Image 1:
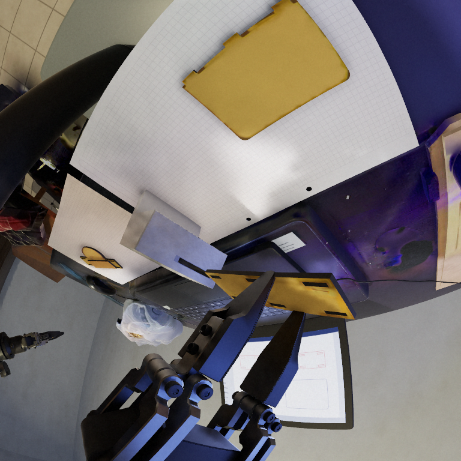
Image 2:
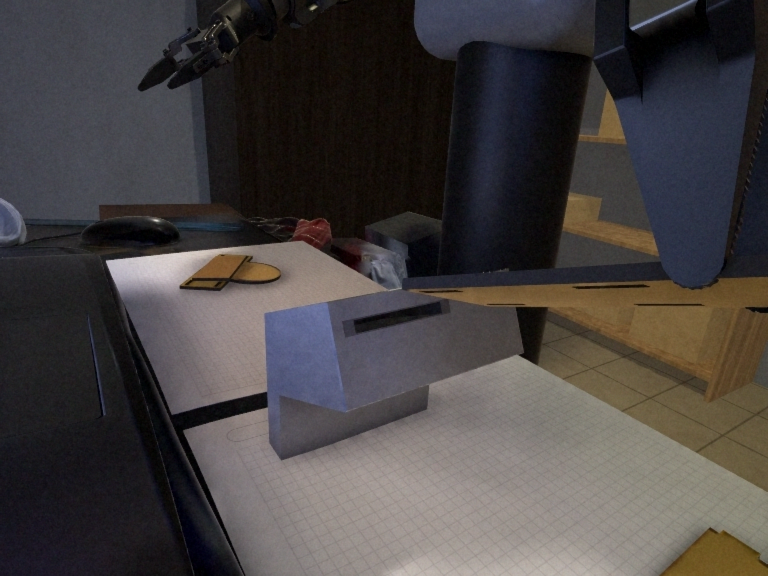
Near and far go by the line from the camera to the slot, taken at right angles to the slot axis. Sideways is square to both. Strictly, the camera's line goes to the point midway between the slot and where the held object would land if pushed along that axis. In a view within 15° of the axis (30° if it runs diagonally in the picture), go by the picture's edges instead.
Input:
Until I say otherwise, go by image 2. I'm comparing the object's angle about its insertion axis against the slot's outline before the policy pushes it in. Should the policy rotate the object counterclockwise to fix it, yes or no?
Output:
Yes.
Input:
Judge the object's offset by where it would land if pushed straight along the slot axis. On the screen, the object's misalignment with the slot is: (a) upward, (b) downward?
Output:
(a) upward
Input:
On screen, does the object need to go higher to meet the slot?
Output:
No
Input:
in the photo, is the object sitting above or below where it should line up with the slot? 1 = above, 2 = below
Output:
1
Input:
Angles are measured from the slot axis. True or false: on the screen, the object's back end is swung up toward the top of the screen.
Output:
False
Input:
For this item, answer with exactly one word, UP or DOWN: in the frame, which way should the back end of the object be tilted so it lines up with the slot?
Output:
UP
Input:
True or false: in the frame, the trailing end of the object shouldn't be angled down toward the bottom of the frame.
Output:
True
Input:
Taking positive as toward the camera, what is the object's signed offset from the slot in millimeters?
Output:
+6.6 mm
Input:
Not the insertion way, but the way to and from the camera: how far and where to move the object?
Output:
6.6 mm farther from the camera
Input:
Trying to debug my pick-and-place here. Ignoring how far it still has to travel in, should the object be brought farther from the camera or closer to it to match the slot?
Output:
Farther
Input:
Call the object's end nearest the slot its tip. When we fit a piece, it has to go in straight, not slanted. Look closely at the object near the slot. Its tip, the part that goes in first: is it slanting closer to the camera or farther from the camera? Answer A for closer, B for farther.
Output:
A
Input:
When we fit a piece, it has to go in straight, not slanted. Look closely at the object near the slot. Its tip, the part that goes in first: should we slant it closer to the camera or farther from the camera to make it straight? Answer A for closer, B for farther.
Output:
B
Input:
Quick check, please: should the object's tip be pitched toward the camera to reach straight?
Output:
No
